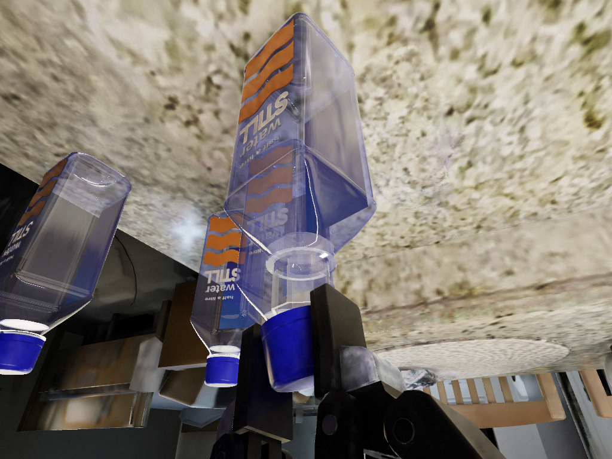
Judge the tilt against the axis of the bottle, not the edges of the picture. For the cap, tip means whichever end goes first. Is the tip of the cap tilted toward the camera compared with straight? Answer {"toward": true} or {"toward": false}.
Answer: {"toward": false}
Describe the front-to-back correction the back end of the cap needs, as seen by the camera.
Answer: Leaning away from the camera
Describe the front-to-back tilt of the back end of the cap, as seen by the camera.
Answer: Leaning toward the camera
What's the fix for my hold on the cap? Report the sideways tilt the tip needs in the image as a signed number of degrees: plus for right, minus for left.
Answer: 13°
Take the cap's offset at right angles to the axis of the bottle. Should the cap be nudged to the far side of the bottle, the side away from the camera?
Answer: Yes
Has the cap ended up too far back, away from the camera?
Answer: No
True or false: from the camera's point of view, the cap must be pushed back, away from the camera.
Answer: True
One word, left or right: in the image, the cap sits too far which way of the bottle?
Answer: left
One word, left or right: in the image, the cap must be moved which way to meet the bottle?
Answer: right
